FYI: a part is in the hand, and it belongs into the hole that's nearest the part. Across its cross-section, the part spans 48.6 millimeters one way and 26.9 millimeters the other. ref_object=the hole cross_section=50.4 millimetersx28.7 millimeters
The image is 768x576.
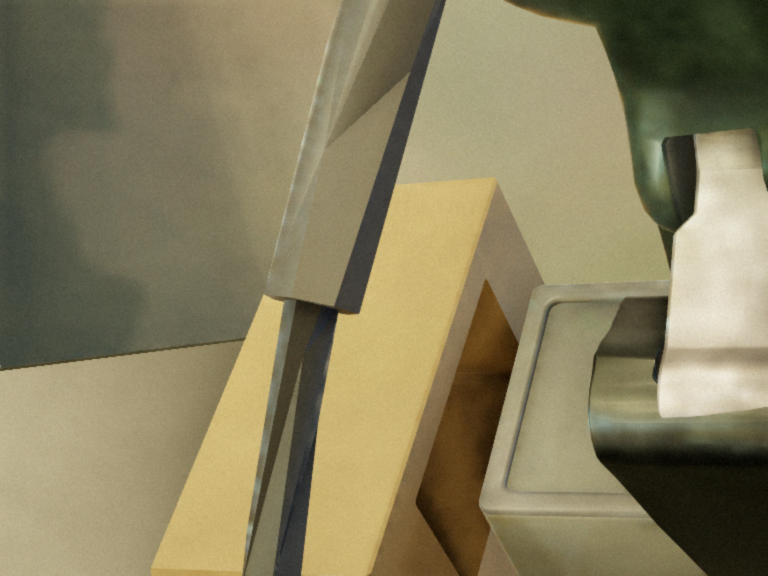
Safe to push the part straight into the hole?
Yes. It's lined up and straight, so push it straight in.

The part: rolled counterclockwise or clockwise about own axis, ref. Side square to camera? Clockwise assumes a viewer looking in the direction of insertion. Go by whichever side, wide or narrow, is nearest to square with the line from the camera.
Clockwise
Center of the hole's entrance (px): [478, 433]
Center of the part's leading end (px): [528, 435]
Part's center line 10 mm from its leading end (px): [581, 435]
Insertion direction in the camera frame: [-0.89, 0.04, 0.45]
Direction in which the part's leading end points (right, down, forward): [-0.90, 0.04, 0.43]
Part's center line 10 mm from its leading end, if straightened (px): [580, 435]
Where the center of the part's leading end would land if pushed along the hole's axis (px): [479, 435]
